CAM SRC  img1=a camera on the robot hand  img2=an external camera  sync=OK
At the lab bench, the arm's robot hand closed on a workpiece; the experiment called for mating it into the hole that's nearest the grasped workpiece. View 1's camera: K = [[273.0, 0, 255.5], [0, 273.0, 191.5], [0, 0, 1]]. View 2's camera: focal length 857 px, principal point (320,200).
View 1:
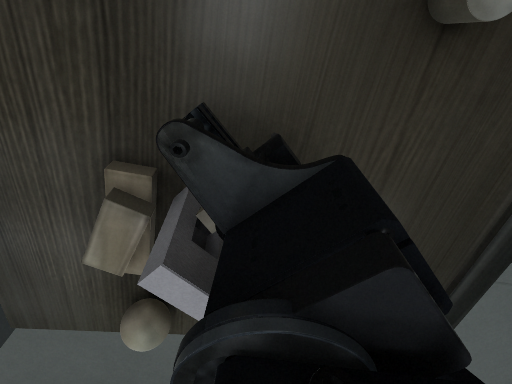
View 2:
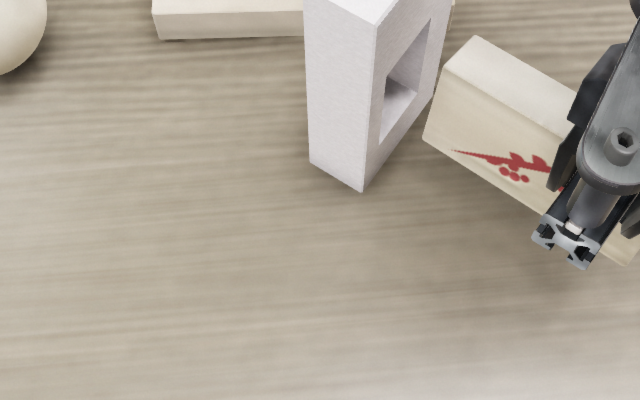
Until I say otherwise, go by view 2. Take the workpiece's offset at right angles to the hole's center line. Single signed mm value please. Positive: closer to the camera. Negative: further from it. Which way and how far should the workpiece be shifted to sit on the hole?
6.4

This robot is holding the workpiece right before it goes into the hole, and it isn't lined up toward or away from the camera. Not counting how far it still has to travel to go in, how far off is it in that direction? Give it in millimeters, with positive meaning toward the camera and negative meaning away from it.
-6.4 mm

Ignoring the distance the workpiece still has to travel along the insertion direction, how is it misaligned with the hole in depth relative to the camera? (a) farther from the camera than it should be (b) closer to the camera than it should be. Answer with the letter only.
a

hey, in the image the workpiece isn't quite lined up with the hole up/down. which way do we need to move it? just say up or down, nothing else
down

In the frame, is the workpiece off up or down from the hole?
up

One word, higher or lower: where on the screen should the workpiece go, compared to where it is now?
lower

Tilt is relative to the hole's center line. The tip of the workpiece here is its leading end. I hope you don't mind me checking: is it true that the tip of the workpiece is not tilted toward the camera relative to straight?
Yes

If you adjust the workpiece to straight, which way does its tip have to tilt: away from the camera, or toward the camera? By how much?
Toward the camera, 3 degrees

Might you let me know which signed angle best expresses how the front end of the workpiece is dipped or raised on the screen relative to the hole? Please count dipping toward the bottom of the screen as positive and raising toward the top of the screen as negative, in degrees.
-2°
